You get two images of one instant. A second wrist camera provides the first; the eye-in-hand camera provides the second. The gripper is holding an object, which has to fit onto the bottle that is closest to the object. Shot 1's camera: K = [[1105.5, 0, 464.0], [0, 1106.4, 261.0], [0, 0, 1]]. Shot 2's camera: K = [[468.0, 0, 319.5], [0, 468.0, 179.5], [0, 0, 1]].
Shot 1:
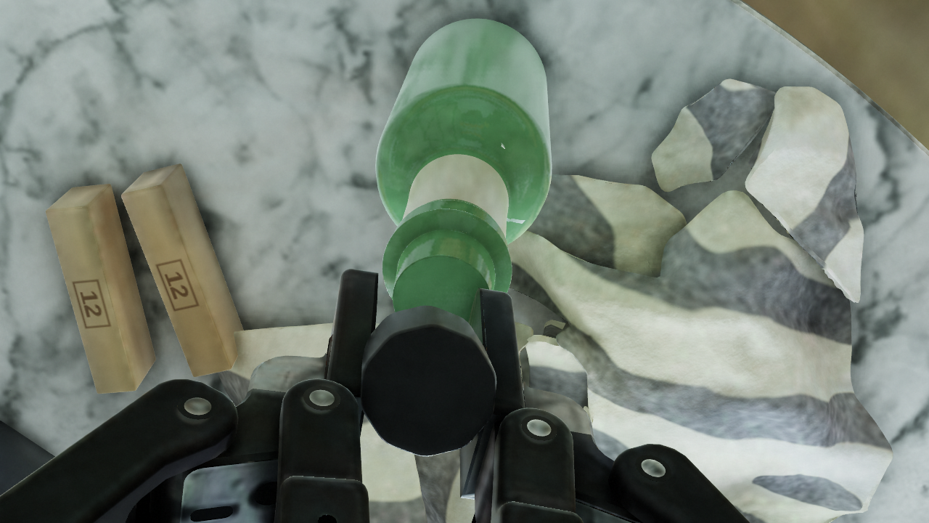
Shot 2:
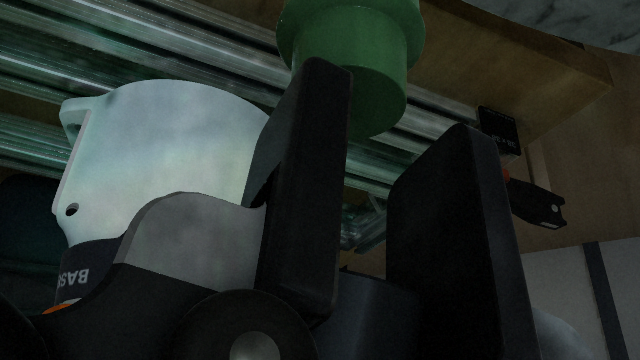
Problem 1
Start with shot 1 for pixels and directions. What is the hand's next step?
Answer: Tilt the object's tail end 5° to the left and 13° away from the viewer, pivoting on its leading end. Shift the object 1 mm to the right and 1 mm away from the viewer. Then guide it straight on.
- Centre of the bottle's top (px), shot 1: (441, 301)
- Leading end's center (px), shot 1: (423, 367)
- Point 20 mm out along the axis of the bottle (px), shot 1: (433, 347)
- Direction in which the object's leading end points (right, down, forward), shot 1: [-0.08, -0.19, 0.98]
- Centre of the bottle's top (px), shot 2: (347, 107)
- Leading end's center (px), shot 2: (345, 282)
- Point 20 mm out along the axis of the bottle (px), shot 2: (344, 211)
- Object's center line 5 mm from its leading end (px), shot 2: (337, 318)
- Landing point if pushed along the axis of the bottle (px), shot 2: (349, 113)
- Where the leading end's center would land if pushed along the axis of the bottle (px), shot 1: (437, 294)
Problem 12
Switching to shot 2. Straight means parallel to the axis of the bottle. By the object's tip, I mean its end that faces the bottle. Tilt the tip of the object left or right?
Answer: Left
